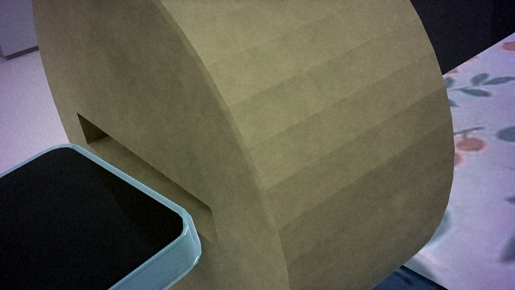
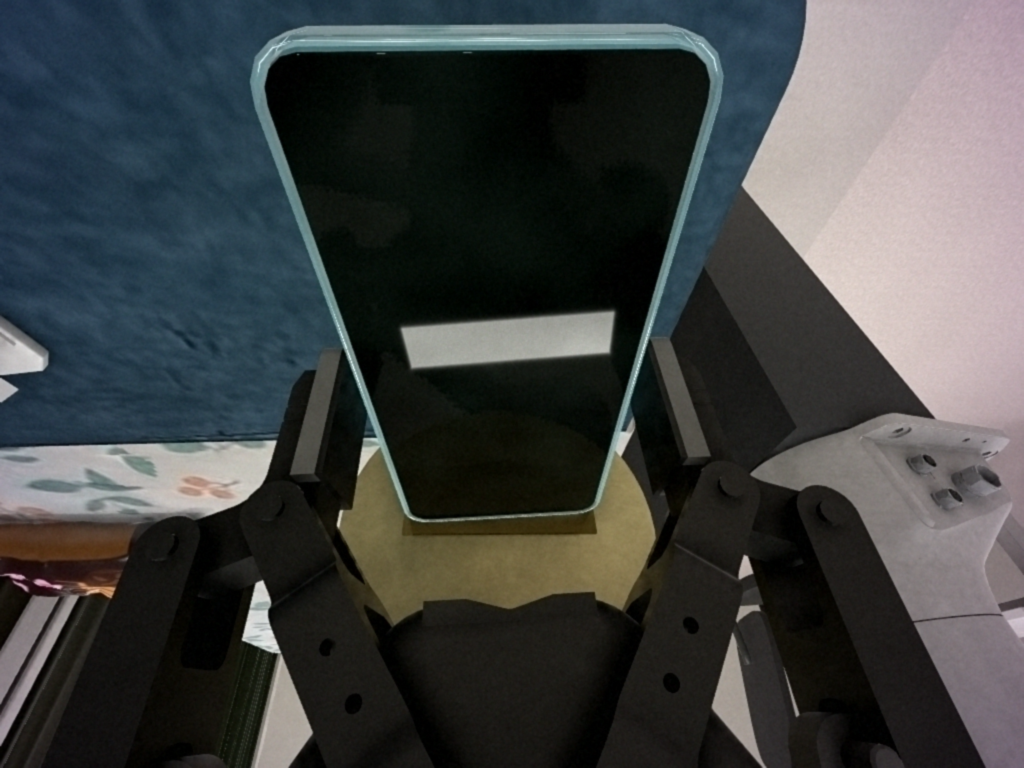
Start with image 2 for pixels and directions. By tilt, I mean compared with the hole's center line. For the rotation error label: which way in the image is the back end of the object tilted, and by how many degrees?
Left, 5°
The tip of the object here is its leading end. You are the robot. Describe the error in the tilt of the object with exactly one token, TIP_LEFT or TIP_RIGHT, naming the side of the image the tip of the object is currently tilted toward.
TIP_RIGHT
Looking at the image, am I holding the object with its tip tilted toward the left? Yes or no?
No
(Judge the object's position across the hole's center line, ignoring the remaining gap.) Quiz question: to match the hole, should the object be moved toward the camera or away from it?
Toward it
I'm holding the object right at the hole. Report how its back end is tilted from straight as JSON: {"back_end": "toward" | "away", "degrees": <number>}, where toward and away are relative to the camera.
{"back_end": "away", "degrees": 4}
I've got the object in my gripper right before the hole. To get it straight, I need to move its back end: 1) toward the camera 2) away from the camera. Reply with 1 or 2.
1
